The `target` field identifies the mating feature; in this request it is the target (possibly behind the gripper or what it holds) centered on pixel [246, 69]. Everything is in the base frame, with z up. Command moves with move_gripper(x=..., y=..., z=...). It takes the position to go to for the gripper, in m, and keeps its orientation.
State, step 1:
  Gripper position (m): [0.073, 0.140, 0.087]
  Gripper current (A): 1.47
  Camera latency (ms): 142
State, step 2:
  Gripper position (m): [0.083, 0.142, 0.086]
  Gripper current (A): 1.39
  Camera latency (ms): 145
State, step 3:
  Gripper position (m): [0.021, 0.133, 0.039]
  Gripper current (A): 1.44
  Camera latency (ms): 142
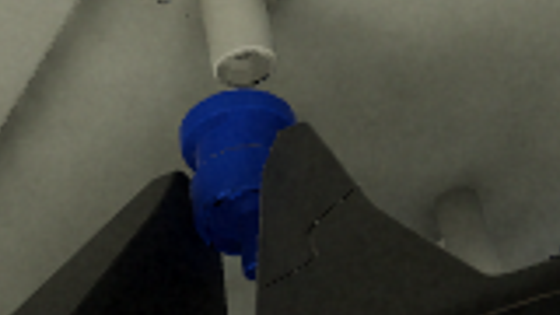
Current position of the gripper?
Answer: [0.021, 0.133, 0.039]

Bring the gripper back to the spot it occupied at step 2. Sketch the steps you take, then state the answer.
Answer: Now at [0.021, 0.133, 0.039]
Move by [0.062, 0.009, 0.047]
x: 0.021 + 0.062 = 0.083
y: 0.133 + 0.009 = 0.142
z: 0.039 + 0.047 = 0.086
Final answer: move_gripper(x=0.083, y=0.142, z=0.086)

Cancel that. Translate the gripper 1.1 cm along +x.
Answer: move_gripper(x=0.032, y=0.133, z=0.039)

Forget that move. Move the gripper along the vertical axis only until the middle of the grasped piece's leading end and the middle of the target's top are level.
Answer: move_gripper(x=0.021, y=0.133, z=0.031)
